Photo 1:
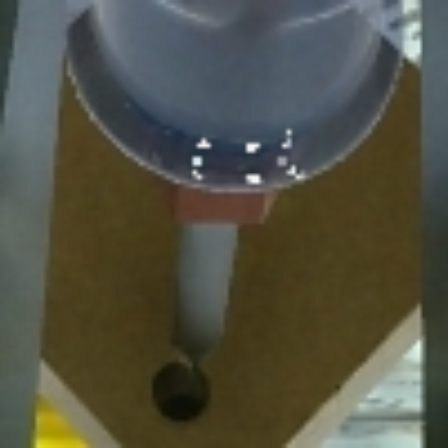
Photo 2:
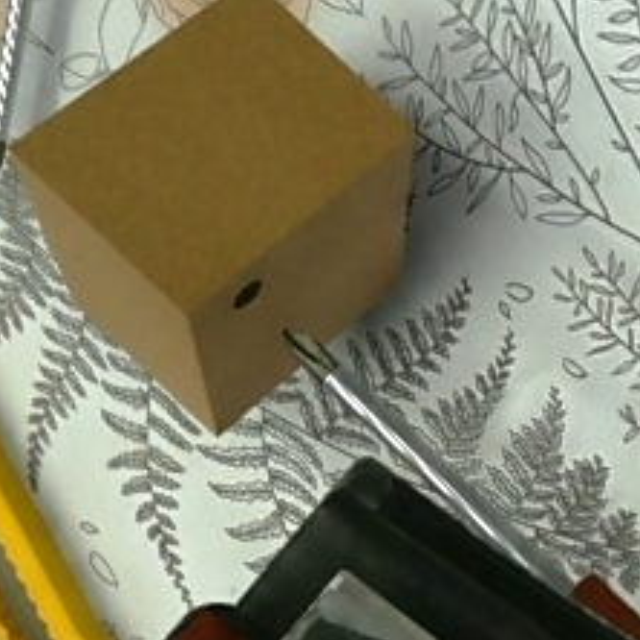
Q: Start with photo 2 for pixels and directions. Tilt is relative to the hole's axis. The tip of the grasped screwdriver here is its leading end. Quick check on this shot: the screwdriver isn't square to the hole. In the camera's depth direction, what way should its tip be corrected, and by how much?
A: Away from the camera, 4°

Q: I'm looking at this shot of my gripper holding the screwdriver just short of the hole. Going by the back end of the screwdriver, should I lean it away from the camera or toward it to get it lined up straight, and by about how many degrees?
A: Toward the camera, 4°

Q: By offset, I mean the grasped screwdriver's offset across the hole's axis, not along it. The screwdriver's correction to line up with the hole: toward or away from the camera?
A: Toward

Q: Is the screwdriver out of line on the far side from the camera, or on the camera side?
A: On the far side from the camera, 2.5 mm.

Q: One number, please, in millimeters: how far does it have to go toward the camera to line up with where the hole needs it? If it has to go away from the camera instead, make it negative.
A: +2.5 mm
